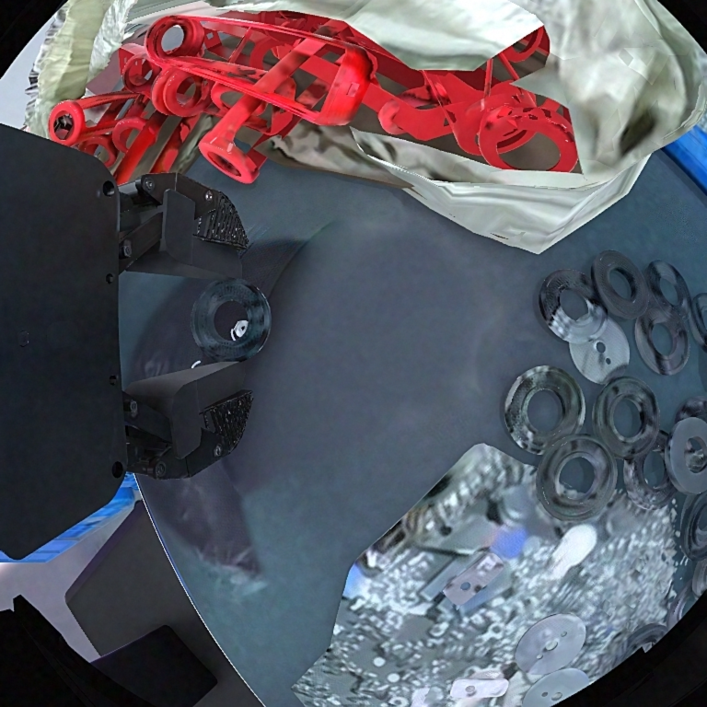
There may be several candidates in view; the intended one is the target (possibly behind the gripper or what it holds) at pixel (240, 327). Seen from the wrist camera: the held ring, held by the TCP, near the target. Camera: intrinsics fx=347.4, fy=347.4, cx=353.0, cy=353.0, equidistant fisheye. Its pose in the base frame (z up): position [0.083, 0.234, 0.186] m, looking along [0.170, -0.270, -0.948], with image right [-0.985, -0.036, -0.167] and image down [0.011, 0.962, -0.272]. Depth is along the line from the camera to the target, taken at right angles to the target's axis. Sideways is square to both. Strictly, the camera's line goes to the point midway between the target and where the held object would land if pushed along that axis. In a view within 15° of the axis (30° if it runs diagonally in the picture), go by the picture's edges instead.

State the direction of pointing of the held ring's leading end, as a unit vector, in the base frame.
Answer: [0.15, -0.35, -0.92]

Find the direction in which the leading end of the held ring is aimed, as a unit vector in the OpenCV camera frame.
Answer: [0.02, -0.09, 1.00]

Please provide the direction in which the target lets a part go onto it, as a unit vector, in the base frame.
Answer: [0.00, 0.00, -1.00]

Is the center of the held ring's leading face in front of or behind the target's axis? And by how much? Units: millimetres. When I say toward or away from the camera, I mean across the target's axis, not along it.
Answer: Behind, 0.3 mm

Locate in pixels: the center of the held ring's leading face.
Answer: (232, 320)

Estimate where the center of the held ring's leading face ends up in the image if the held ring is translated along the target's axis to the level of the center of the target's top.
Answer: (240, 327)

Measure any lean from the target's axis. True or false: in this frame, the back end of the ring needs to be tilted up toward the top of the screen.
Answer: True

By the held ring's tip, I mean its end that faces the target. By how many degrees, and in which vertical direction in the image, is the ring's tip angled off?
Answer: 12° up

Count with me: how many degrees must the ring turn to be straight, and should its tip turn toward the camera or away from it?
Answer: 19 degrees, toward the camera.

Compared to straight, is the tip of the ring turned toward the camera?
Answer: No

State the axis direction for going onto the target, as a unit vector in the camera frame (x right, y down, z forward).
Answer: [0.17, 0.27, 0.95]

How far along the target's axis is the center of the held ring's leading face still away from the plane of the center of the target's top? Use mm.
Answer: 10.7 mm
